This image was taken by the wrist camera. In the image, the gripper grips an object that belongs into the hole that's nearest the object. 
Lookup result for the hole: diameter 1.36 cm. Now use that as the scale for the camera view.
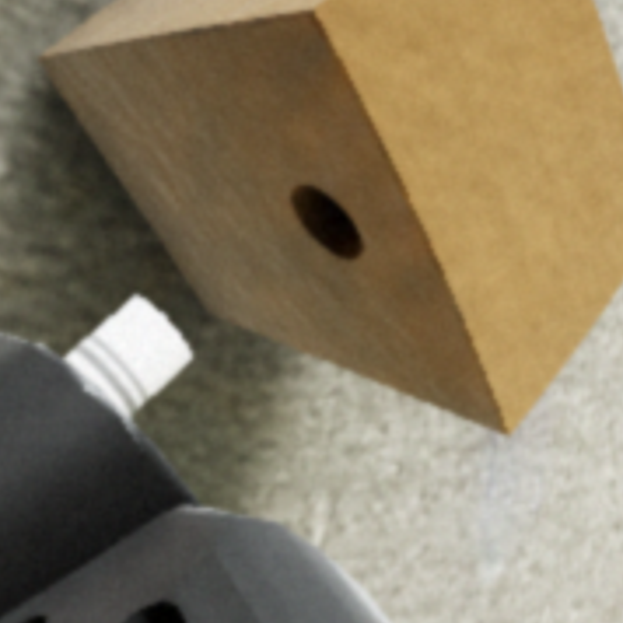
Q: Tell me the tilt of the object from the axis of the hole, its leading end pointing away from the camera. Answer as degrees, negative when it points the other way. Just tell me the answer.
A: 0
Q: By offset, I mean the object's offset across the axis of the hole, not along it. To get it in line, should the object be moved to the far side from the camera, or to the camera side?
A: To the far side from the camera, 5.5 mm.
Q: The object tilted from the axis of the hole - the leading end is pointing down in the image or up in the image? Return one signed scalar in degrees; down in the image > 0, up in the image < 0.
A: 0
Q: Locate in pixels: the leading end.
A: (162, 329)
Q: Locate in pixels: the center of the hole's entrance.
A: (326, 222)
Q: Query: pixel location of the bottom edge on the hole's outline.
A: (358, 257)
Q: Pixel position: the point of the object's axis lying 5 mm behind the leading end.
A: (133, 355)
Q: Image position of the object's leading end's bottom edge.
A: (190, 360)
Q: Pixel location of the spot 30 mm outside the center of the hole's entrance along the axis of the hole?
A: (176, 364)
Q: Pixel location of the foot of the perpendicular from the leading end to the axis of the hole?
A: (179, 361)
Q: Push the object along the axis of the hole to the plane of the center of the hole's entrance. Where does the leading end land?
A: (316, 186)
